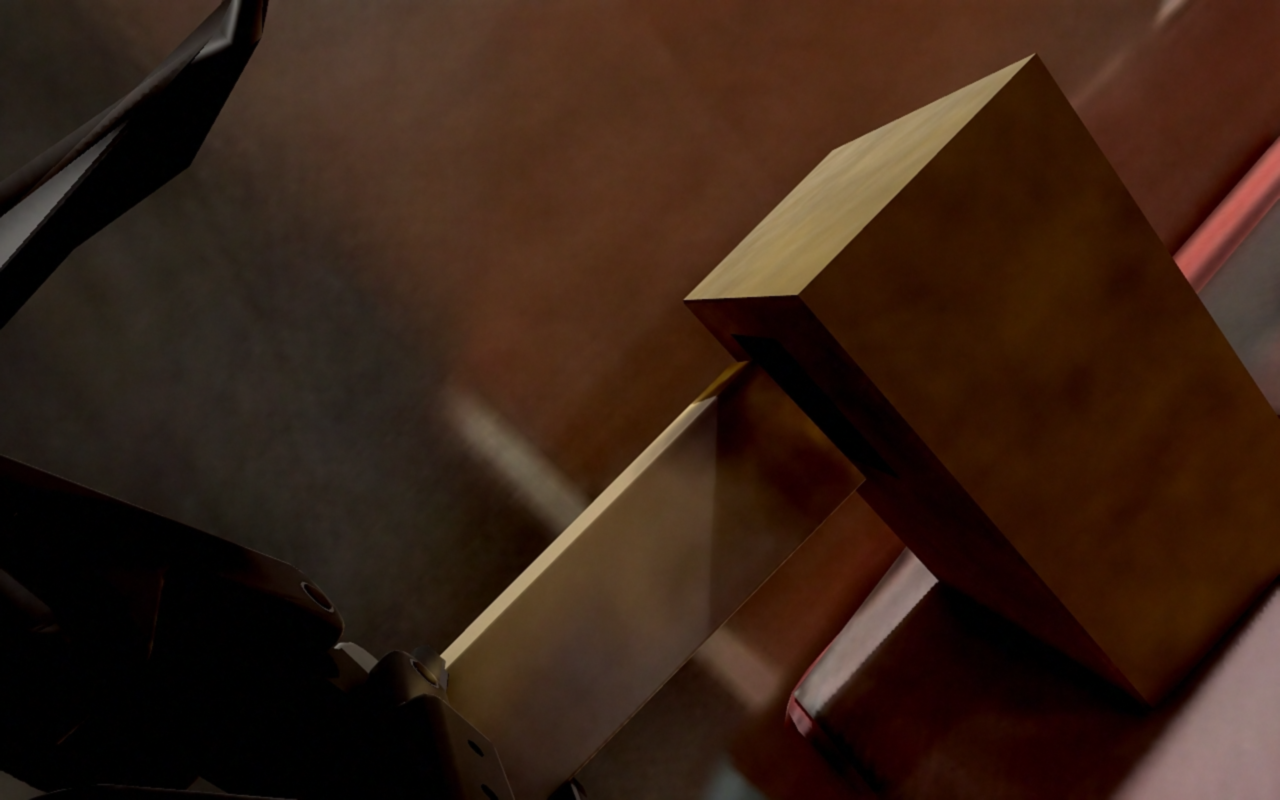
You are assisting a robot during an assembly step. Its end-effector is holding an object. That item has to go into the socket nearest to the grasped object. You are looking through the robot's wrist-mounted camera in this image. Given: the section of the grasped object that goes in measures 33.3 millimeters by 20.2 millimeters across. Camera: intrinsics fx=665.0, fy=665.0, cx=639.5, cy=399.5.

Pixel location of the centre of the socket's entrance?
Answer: [811, 402]
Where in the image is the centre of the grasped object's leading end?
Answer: [796, 416]
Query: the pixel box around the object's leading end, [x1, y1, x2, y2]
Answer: [732, 359, 868, 478]
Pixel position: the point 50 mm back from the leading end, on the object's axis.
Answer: [628, 584]
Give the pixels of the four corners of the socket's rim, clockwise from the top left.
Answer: [729, 333], [776, 338], [901, 480], [838, 452]
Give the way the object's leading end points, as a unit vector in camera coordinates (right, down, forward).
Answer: [0.71, -0.70, 0.04]
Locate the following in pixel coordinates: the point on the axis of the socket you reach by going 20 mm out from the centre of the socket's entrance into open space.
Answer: [743, 472]
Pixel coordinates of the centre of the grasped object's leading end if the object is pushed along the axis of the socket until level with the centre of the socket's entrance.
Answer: [807, 405]
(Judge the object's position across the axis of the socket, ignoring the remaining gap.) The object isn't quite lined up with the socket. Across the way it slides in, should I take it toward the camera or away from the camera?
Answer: toward
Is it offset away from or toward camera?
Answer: Away
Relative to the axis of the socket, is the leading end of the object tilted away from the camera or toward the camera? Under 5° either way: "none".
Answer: none
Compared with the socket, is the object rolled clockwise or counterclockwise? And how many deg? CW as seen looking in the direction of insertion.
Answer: Counterclockwise, 10°
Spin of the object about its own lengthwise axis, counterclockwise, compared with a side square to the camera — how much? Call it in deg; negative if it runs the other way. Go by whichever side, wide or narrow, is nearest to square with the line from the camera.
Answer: -14
